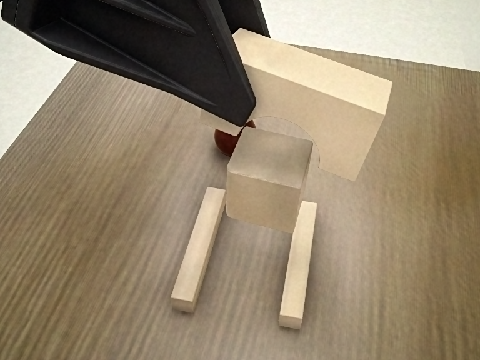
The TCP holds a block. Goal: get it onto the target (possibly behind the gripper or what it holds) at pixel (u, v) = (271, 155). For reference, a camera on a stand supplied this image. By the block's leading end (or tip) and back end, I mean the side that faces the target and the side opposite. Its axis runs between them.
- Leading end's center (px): (284, 134)
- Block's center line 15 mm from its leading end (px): (295, 101)
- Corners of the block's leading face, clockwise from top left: (224, 92), (364, 144), (354, 182), (198, 122)
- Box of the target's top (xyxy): [224, 125, 315, 188]
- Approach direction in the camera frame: [-0.02, 0.68, 0.73]
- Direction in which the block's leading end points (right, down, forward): [-0.22, 0.77, 0.60]
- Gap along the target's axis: 10.6 mm
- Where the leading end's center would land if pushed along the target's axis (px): (282, 153)
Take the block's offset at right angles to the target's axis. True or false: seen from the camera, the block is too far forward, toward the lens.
False
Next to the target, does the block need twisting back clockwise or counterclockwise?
counterclockwise
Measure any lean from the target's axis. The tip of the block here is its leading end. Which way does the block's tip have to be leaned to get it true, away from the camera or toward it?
Away
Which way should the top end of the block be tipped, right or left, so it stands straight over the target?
It should be tipped left.
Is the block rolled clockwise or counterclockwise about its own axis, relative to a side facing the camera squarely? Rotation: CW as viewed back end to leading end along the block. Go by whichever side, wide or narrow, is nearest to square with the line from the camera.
Clockwise
